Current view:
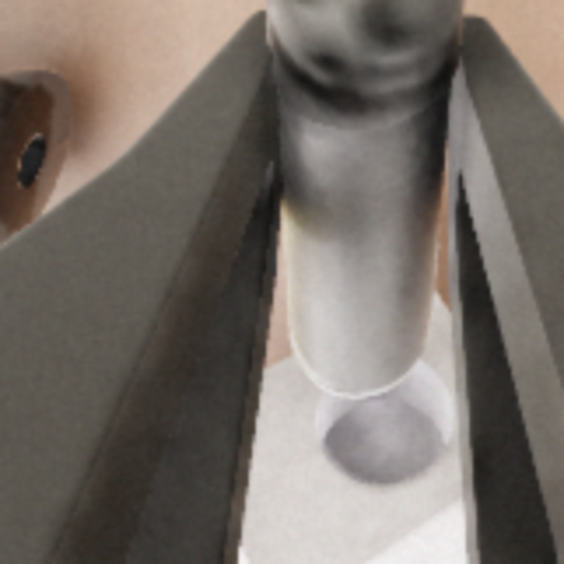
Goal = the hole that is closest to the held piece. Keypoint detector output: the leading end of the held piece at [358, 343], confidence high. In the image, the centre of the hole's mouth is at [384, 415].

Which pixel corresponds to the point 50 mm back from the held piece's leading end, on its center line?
[360, 39]

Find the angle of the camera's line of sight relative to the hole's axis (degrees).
28 deg

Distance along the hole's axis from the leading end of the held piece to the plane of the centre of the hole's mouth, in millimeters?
18.0 mm

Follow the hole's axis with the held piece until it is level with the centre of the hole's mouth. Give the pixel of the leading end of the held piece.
[356, 425]

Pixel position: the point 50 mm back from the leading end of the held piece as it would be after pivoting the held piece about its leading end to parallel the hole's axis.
[366, 32]

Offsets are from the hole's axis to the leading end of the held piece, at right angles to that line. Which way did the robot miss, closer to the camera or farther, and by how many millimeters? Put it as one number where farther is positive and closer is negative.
-1.3 mm

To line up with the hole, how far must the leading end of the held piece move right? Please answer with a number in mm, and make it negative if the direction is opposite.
+3.5

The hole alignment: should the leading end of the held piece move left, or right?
Right

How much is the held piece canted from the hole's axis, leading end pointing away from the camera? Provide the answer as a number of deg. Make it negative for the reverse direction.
+1
